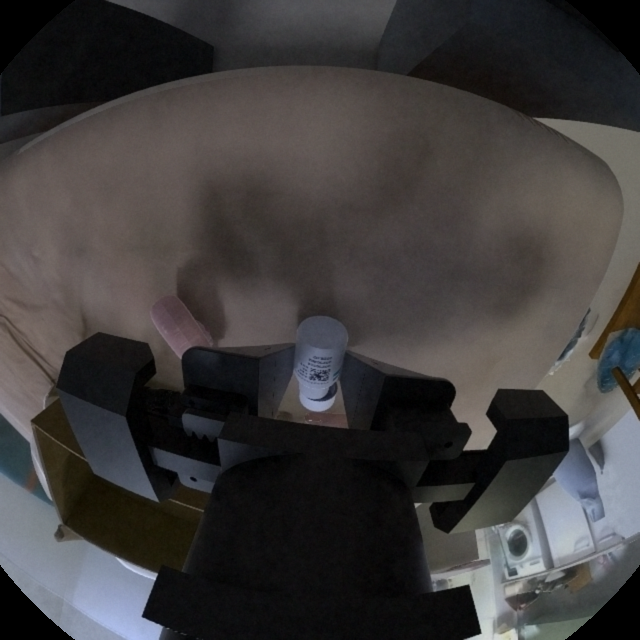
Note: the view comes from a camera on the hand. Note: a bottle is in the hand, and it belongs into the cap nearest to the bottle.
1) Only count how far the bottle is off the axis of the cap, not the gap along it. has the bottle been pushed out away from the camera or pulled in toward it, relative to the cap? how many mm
pulled in toward the camera, 2 mm
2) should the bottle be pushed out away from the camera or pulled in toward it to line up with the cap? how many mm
pushed out away from the camera, 2 mm
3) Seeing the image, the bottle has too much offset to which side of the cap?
The left
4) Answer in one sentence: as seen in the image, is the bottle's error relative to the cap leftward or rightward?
Its error is leftward.
